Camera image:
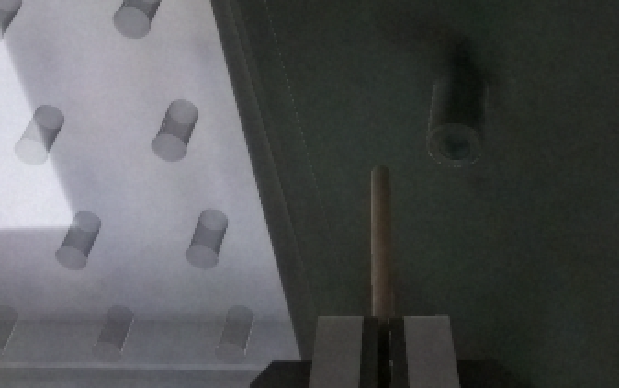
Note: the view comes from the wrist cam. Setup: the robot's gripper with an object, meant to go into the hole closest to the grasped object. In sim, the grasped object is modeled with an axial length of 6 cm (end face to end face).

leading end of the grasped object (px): (380, 171)
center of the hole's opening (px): (454, 147)
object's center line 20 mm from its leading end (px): (382, 280)
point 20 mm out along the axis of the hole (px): (443, 247)
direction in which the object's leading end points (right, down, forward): [0.04, -0.59, 0.81]
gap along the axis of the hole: 10.5 mm
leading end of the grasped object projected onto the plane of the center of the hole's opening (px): (389, 122)
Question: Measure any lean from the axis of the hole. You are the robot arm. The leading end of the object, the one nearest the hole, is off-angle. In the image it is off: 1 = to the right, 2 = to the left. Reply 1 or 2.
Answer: 2
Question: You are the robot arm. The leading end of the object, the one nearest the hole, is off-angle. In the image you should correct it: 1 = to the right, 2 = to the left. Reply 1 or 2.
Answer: 1
